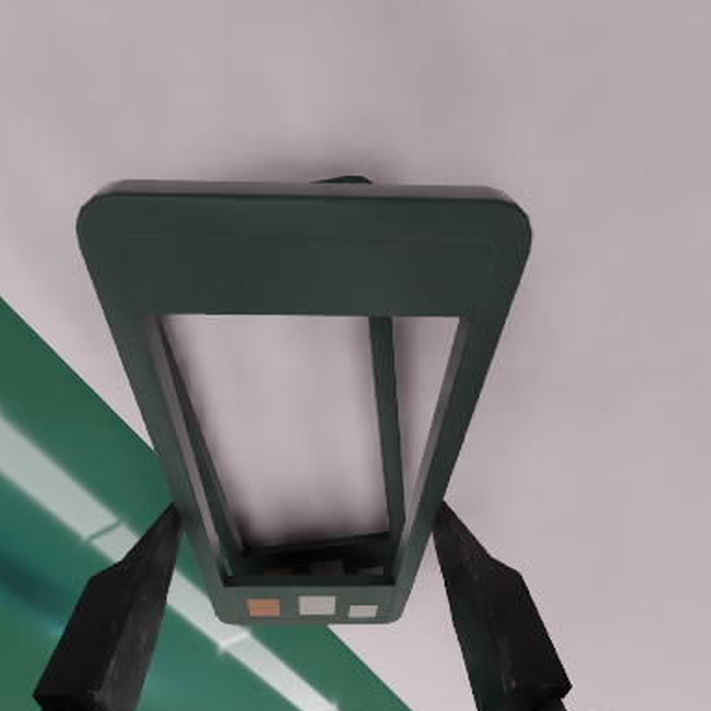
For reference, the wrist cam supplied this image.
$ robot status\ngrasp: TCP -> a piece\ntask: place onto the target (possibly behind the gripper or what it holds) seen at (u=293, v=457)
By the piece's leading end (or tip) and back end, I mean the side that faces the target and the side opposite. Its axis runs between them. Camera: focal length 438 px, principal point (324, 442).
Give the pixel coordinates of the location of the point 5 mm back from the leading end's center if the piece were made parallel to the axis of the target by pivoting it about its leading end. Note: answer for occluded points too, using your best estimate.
(309, 502)
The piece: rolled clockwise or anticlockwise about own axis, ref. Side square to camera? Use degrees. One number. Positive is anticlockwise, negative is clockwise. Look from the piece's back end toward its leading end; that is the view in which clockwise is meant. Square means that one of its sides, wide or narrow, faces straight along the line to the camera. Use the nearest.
1
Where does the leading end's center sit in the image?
(309, 491)
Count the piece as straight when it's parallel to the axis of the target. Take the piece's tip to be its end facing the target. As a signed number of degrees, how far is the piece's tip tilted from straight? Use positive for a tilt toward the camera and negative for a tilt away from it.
+12°
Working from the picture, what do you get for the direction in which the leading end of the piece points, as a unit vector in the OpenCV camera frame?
[-0.01, -0.71, 0.70]
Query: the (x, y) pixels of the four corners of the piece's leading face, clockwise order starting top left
(73, 178), (535, 187), (397, 608), (220, 609)
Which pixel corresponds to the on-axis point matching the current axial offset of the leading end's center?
(291, 506)
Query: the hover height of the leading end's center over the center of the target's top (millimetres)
25 mm
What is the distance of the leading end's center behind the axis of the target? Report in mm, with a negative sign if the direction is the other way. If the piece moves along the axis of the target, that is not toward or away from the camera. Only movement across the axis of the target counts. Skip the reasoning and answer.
-6
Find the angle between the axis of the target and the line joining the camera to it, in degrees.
36°
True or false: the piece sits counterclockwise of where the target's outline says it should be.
False.
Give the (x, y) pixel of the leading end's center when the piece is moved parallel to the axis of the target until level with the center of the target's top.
(309, 443)
